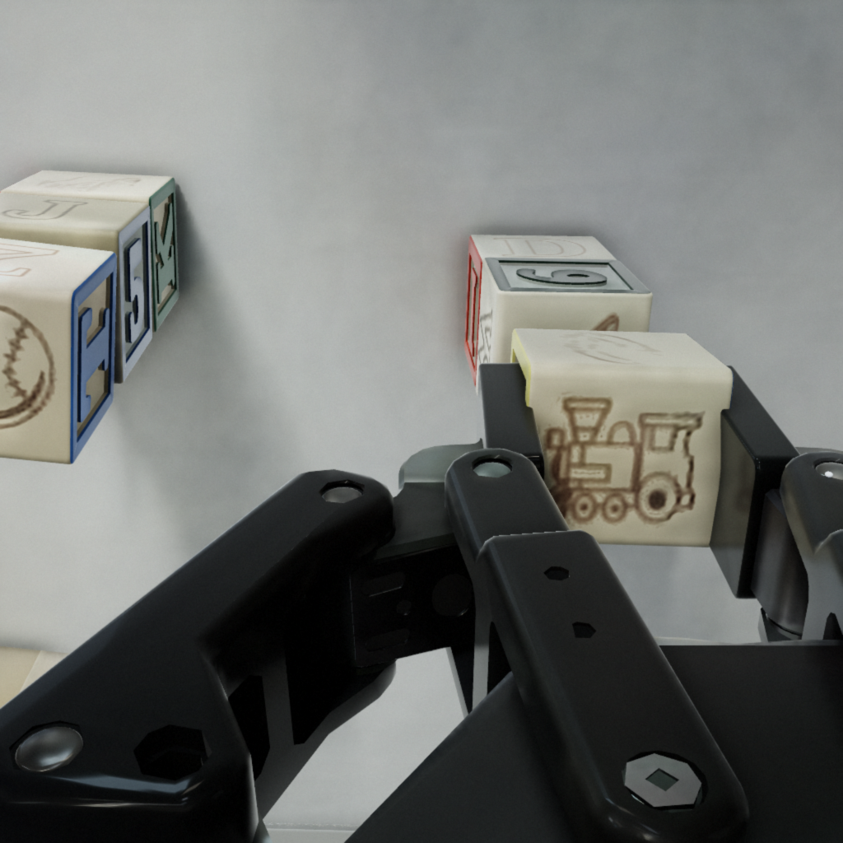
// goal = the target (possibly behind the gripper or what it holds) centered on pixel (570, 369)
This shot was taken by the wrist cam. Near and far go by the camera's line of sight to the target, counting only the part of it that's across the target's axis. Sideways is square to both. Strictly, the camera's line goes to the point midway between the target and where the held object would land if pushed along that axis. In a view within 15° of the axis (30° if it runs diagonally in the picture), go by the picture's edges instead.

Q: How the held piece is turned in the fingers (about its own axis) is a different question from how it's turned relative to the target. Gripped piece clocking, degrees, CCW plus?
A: -2°
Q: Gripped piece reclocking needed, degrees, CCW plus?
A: +2°
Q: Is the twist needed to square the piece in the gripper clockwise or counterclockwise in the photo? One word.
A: counterclockwise
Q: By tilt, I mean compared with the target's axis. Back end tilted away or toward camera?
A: toward
